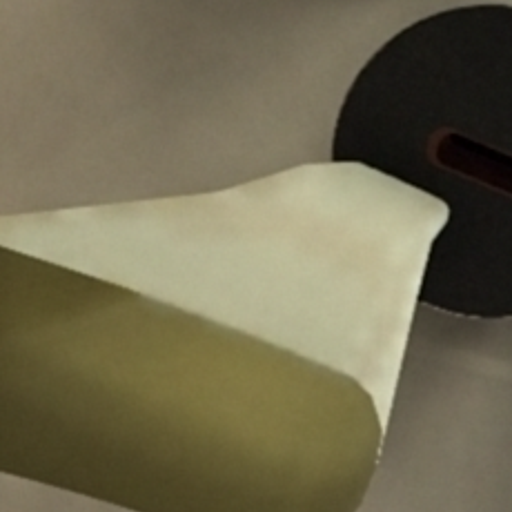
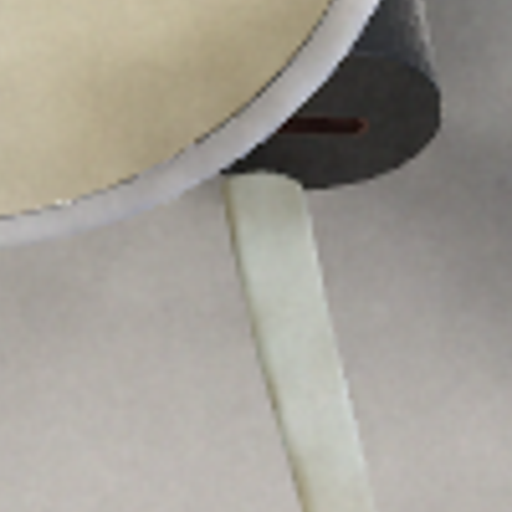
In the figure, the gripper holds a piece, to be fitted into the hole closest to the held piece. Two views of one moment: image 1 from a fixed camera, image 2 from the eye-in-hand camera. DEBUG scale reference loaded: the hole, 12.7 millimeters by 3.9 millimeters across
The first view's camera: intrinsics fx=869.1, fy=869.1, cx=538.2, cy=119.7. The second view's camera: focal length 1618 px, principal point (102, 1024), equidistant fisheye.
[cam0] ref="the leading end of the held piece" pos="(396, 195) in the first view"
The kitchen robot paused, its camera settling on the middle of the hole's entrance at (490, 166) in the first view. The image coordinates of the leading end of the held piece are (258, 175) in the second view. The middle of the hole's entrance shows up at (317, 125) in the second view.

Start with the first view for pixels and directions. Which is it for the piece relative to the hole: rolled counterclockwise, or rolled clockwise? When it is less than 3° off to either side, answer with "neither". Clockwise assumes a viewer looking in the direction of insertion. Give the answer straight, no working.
neither

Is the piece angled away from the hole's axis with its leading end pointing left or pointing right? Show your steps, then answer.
Leading end at (396, 195)
50 mm back along its center line: (287, 221)
If it were straight, that would be at (232, 421)
The difference has a component of 57.5 px right
At about 20.17 px/mm, that's 57.5 / 20.17 = 2.9 mm
Its back end leans asin(2.9 / 50) = 3° that way, so its leading end points left
So: left

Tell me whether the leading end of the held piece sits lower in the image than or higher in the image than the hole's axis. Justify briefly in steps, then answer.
Leading end at (396, 195), hole at (490, 166)
Gap along the axis ≈ 5.1 mm
Pushed straight in, it lands at (403, 185)
Its miss has a component of 18.5 px toward the bottom of the picture
Scale that way ≈ 8.73 px/mm
Offset = 18.5 / 8.73 = 2.1 mm
So: lower

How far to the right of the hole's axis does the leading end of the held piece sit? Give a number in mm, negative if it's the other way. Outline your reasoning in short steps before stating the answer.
Leading end at (396, 195), hole at (490, 166)
Gap along the axis ≈ 5.1 mm
Pushed straight in, it lands at (403, 185)
Its miss has a component of 86.9 px left
Scale that way ≈ 8.9 px/mm
Offset = 86.9 / 8.9 = 9.8 mm
So: -9.8

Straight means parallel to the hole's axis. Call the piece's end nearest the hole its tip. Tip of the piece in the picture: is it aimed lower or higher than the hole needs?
lower
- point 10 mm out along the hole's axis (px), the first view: (485, 185)
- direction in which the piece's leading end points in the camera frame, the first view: [-0.06, 0.06, 1.00]
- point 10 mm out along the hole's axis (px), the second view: (327, 182)
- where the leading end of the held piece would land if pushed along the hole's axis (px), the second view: (254, 146)
